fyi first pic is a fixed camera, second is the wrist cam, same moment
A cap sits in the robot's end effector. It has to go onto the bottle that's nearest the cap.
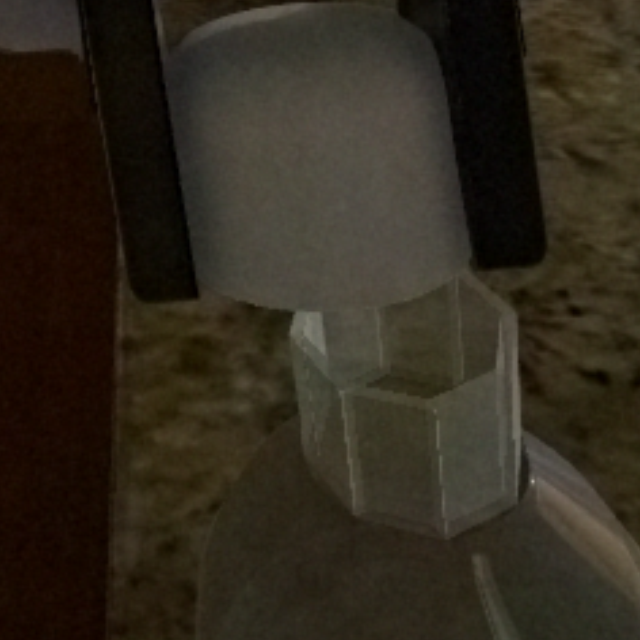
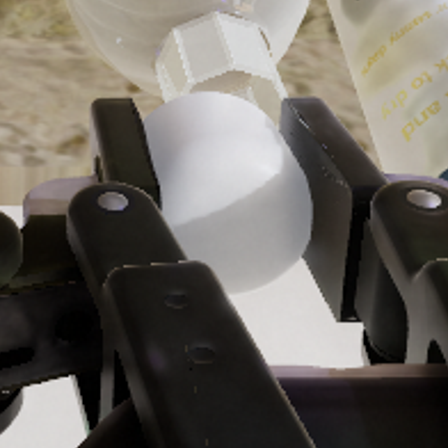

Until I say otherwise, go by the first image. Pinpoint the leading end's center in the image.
[323, 243]

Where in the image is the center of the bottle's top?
[400, 322]

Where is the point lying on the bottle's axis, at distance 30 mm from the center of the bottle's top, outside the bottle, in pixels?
[378, 89]

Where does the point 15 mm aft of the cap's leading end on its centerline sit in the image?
[301, 105]

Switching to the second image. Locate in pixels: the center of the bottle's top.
[230, 114]

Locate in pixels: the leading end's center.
[204, 166]

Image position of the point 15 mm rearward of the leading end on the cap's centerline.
[221, 205]

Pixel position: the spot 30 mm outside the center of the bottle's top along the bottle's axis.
[268, 227]

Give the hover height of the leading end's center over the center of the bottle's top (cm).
1.29

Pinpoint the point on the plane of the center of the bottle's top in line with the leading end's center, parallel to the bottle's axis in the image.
[192, 122]

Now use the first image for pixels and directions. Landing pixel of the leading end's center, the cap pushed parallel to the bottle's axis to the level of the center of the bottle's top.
[334, 338]

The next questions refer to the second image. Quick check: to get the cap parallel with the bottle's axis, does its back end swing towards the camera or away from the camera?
Away

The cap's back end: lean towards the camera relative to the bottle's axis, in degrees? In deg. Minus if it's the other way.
15

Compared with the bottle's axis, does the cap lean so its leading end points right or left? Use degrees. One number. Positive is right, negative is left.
-4

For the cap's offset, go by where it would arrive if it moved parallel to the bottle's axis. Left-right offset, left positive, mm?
7.2 mm

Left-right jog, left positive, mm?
-7.2 mm
